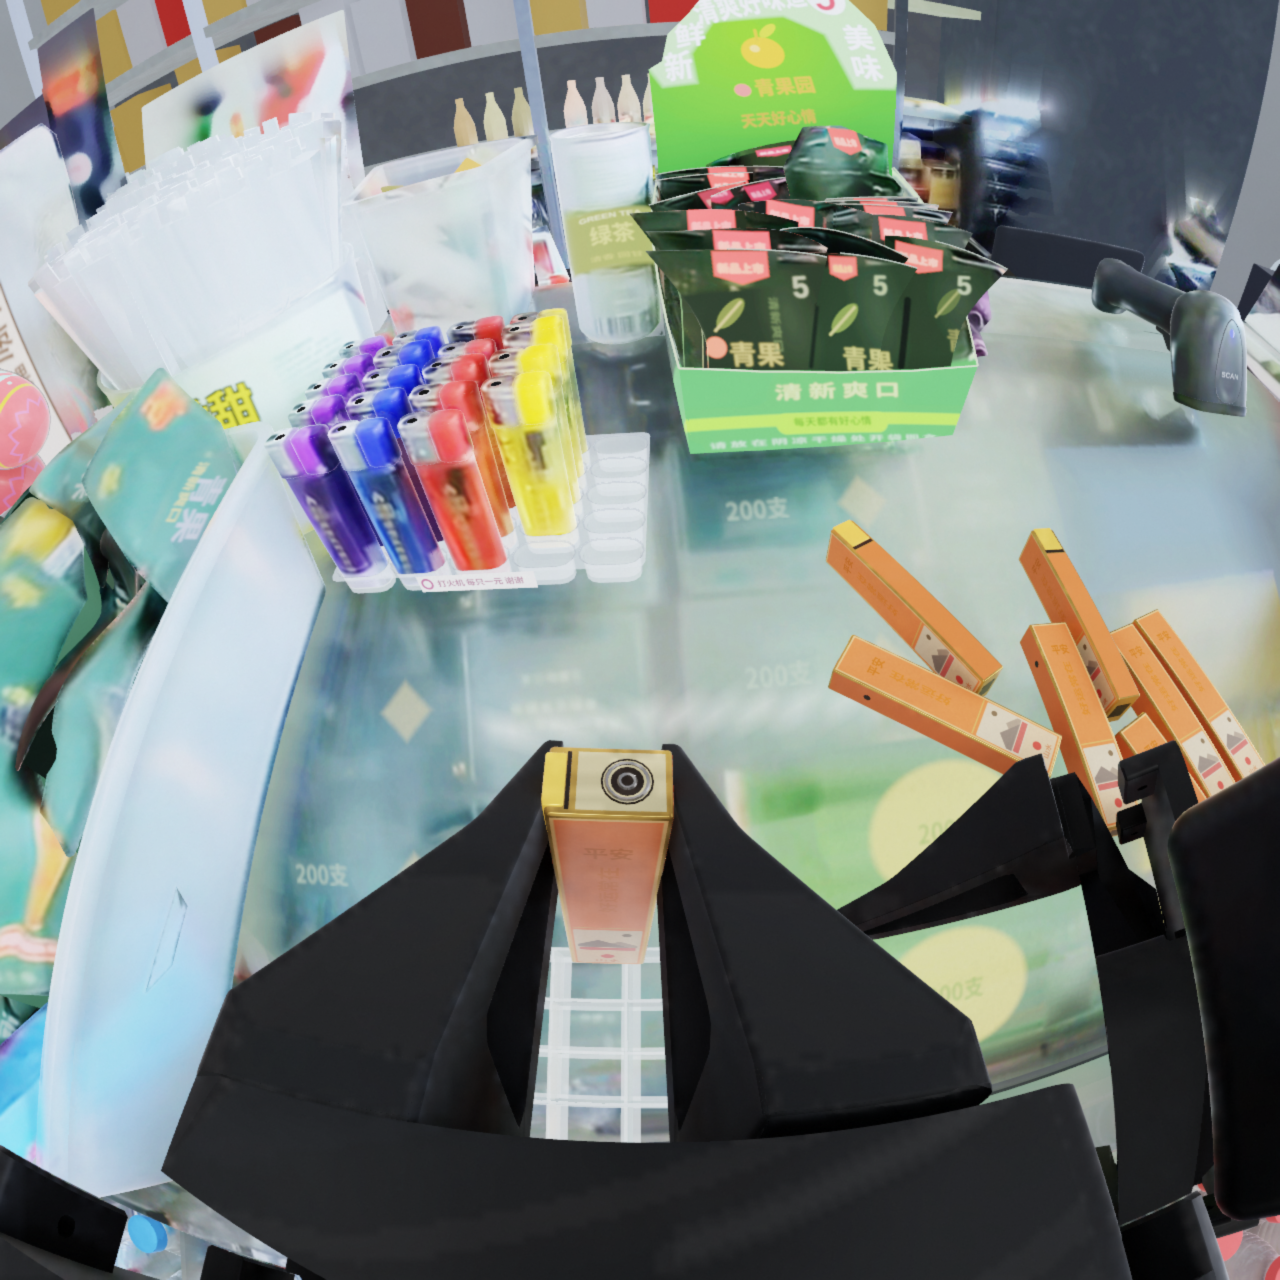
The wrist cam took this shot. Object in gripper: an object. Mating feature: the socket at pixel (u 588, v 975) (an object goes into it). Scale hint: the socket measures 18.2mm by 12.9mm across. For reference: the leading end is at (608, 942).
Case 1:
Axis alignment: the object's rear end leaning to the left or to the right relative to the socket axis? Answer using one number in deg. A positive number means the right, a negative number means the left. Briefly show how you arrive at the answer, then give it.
Leading end at (608, 942)
50 mm back along its center line: (608, 867)
If it were straight, that would be at (572, 892)
The difference has a component of 35.1 px to the right
At about 5.63 px/mm, that's 35.1 / 5.63 = 6.2 mm
Its rear end leans asin(6.2 / 50) = 7° that way, so its leading end points to the left
Answer: 7
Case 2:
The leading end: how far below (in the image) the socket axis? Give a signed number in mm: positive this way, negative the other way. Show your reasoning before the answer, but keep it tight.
Leading end at (608, 942), socket at (588, 975)
Gap along the axis ≈ 11.7 mm
Pushed straight in, it lands at (613, 950)
Its miss has a component of 25.0 px toward the top of the picture
Scale that way ≈ 3.67 px/mm
Offset = 25.0 / 3.67 = 6.8 mm
Answer: -6.8
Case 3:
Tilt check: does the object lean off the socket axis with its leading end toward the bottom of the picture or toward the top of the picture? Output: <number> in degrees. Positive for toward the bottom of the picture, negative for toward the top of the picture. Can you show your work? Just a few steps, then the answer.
Leading end at (608, 942)
50 mm back along its center line: (608, 867)
If it were straight, that would be at (572, 892)
The difference has a component of 26.3 px toward the top of the picture
At about 5.37 px/mm, that's 26.3 / 5.37 = 4.9 mm
Its rear end leans asin(4.9 / 50) = 6° that way, so its leading end points toward the bottom of the picture
Answer: 6
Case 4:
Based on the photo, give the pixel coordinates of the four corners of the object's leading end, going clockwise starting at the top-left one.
(573, 920), (643, 922), (644, 965), (571, 963)
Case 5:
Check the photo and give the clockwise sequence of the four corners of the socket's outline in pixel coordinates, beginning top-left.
(554, 951), (623, 951), (624, 998), (553, 998)
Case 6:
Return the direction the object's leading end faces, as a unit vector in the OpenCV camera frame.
[-0.04, 0.67, 0.74]
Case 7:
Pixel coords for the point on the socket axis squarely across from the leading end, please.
(581, 969)
